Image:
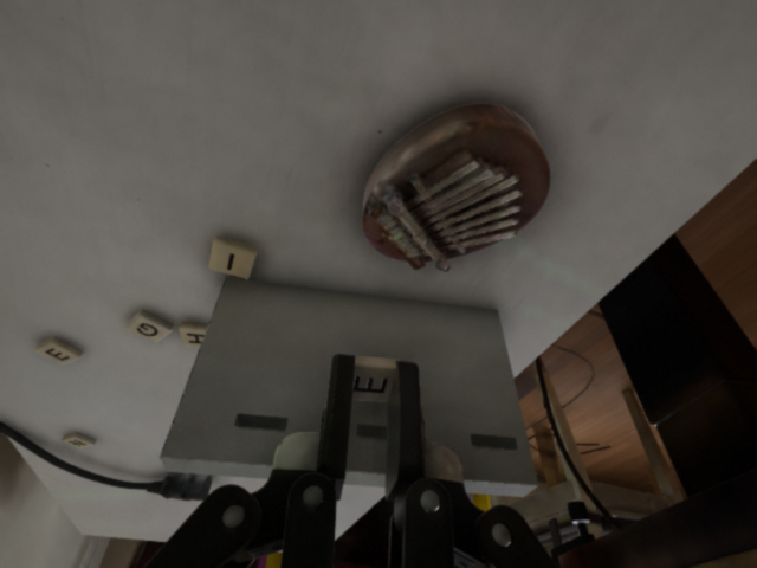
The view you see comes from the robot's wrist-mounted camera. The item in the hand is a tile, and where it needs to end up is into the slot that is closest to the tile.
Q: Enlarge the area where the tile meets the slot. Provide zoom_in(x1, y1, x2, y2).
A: zoom_in(290, 330, 440, 480)
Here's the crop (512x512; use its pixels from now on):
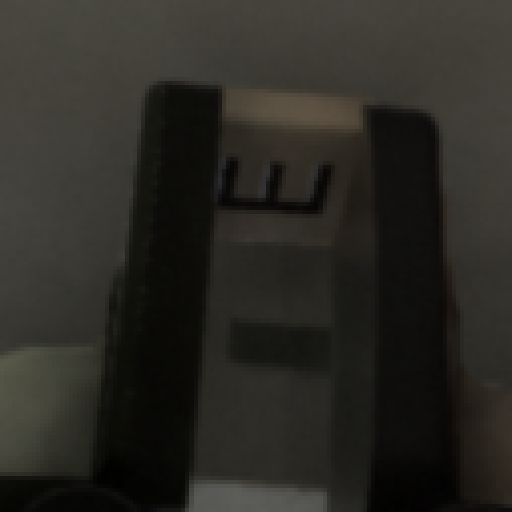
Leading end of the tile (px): (258, 226)
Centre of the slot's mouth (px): (311, 348)
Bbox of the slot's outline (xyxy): [227, 319, 394, 377]
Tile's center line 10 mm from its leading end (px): (271, 167)
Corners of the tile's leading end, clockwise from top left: (169, 201), (346, 213), (348, 251), (167, 239)
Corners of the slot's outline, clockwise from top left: (229, 319), (393, 333), (394, 377), (227, 363)
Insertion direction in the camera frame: [-0.16, 0.67, 0.72]
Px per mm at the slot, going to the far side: 8.1
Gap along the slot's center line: 24.2 mm
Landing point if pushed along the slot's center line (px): (230, 324)

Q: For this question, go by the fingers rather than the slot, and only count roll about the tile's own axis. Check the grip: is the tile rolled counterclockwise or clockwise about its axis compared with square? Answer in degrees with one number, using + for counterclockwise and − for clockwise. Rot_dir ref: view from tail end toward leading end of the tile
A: 1.8

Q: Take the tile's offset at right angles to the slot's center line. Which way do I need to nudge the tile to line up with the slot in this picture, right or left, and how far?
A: Right, 10.0 mm

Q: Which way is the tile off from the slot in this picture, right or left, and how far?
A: Left, 10.0 mm

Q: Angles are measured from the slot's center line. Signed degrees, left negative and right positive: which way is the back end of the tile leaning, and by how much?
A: -2.5°

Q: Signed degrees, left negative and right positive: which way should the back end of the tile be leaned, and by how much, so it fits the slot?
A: +2.5°

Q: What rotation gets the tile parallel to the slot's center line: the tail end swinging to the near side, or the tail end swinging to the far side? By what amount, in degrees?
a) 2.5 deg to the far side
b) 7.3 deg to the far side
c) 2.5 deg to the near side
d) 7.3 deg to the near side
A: d

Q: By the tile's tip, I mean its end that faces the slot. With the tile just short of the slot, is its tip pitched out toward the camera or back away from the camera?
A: Out toward the camera
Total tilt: 7.7 deg
